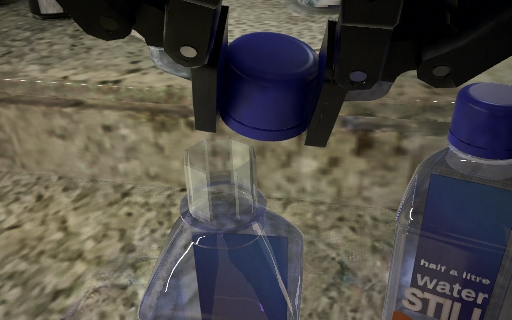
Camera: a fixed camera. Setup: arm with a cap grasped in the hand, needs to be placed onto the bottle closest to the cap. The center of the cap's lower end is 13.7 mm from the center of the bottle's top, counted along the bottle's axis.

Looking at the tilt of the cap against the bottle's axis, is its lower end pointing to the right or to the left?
Left
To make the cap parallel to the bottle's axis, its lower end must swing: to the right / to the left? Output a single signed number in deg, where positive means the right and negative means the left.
7
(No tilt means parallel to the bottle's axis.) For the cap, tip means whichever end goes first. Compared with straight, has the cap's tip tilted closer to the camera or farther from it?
Farther from the camera.
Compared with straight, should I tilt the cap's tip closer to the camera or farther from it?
Closer to the camera.
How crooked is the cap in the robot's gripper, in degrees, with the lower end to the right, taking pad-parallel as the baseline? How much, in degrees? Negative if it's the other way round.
0
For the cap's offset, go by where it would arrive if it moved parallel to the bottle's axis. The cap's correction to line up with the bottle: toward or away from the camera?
Toward
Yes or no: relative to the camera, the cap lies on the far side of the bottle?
Yes
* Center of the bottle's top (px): (219, 154)
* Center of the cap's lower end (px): (265, 110)
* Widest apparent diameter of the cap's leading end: 93 px
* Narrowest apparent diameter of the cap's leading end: 56 px
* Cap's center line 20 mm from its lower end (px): (272, 59)
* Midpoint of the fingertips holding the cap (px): (265, 111)
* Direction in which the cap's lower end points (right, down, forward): [-0.11, 0.73, 0.68]
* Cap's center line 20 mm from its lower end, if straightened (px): (264, 53)
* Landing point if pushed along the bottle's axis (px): (265, 146)
